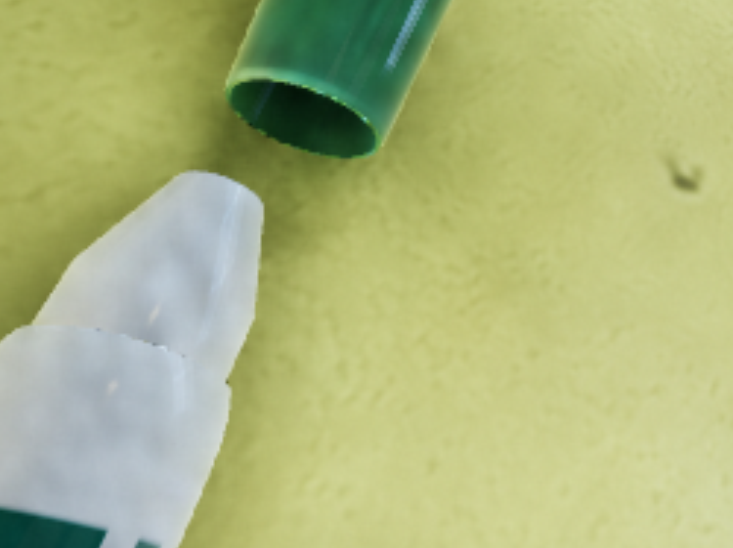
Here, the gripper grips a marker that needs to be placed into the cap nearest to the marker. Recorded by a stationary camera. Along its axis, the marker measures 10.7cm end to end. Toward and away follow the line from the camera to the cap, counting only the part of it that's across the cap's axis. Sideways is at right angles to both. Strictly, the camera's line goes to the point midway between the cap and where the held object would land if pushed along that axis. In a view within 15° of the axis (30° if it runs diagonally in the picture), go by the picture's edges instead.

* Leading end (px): [219, 197]
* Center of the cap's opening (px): [305, 121]
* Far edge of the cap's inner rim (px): [291, 145]
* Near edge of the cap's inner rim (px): [320, 92]
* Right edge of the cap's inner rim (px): [374, 148]
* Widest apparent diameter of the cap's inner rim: 156 px
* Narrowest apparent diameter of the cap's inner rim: 59 px
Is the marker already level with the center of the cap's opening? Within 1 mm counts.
No
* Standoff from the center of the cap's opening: 10.0 mm
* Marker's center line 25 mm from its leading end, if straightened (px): [74, 492]
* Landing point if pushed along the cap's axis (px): [263, 107]
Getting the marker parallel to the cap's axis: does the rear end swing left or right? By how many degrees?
Right, 1.9 deg
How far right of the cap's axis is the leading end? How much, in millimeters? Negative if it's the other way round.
-4.1
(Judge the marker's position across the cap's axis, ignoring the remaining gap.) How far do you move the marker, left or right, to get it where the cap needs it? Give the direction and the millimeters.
4.1 mm right
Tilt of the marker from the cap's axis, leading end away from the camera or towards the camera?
Away
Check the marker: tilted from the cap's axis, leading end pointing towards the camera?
No
